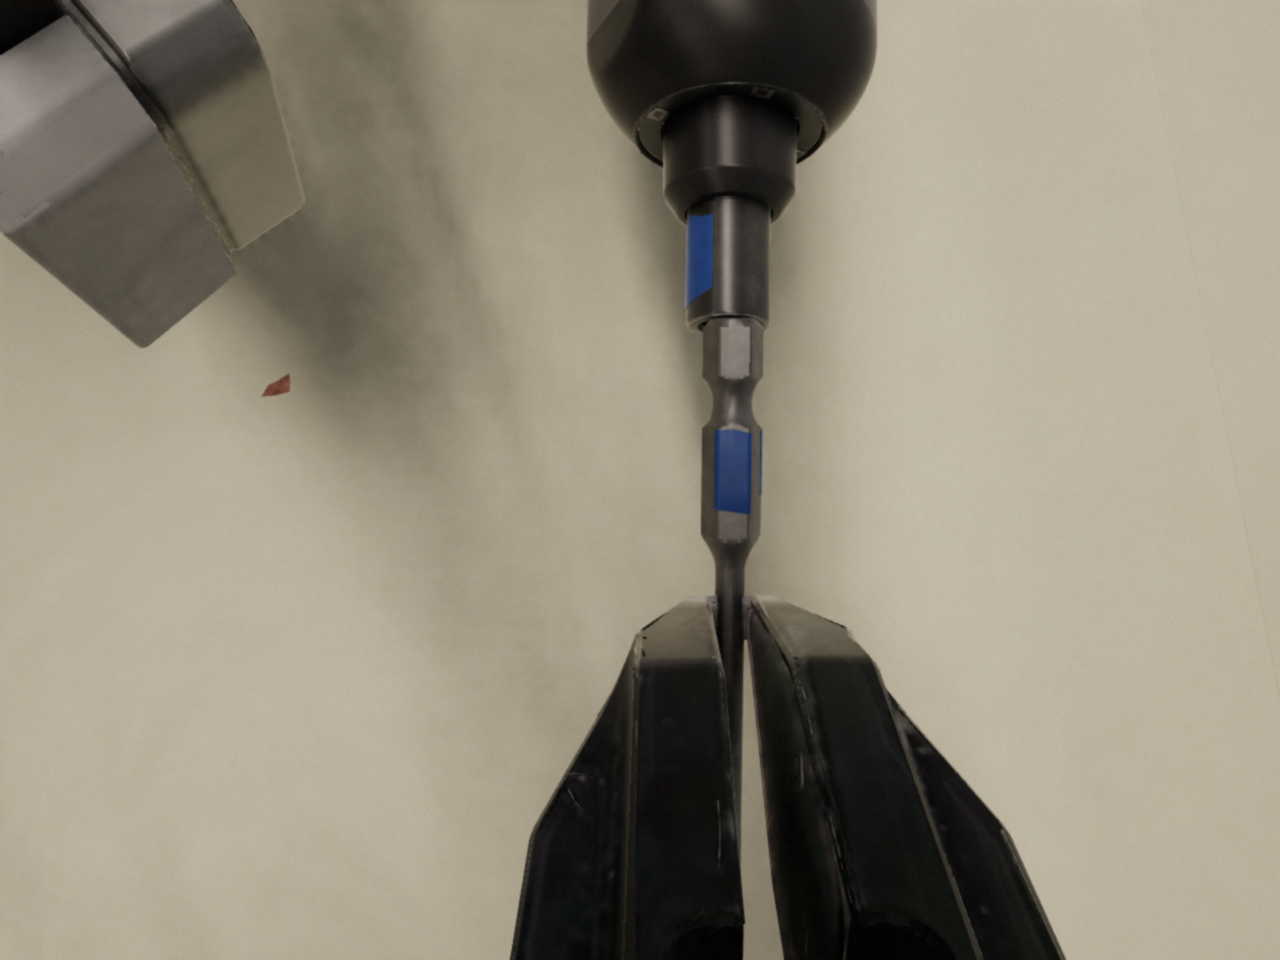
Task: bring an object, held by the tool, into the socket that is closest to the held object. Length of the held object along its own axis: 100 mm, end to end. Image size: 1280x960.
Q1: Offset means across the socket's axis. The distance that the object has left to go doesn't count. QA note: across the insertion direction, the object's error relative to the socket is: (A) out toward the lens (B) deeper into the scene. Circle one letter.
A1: A
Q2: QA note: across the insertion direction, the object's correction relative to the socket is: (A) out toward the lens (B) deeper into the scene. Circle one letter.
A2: B
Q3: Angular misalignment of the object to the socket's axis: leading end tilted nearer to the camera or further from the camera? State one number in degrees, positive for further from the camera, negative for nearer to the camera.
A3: -11
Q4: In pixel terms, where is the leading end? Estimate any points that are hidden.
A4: (733, 319)
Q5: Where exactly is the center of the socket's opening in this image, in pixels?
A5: (727, 327)
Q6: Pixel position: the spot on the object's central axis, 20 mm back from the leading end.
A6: (731, 489)
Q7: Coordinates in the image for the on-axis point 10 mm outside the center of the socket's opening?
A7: (727, 407)
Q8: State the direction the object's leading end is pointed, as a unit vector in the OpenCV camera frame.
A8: [0.00, -1.00, -0.08]
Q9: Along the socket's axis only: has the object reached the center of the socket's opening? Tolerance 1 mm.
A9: Yes
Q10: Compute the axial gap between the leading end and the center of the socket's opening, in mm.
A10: 0.5
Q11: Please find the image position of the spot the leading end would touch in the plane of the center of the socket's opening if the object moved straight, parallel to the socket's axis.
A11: (733, 315)
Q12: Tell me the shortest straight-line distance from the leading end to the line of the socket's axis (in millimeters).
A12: 4.9
